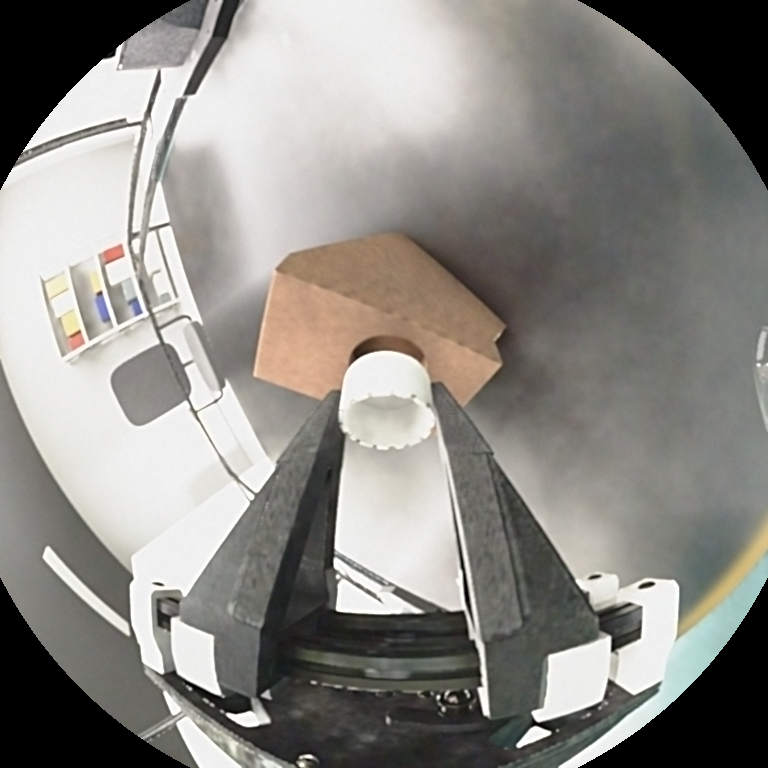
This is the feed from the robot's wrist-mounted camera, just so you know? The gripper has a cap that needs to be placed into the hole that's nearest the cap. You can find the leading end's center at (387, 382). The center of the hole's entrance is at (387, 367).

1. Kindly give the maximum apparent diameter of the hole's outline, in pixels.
78 px
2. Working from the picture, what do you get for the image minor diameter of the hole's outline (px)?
60 px
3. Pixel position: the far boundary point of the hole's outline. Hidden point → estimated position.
(385, 394)
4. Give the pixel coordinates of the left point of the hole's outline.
(348, 364)
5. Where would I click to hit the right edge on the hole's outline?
(426, 369)
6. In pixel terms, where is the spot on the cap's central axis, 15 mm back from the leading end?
(386, 415)
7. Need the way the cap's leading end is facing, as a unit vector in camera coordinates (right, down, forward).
[0.02, -0.73, 0.69]
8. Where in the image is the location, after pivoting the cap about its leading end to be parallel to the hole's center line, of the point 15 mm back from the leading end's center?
(385, 414)
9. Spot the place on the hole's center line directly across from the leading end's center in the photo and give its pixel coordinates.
(386, 389)
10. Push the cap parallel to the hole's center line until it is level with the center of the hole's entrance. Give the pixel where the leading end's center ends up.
(389, 359)
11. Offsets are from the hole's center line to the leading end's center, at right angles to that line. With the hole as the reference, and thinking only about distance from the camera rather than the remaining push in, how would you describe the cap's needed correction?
Further from the camera
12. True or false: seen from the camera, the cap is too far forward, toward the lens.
True
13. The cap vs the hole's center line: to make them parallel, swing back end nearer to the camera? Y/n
yes
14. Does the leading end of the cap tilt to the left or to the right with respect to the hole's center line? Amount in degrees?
left, 2°
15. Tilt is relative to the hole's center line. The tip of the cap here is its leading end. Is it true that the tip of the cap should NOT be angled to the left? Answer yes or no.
yes
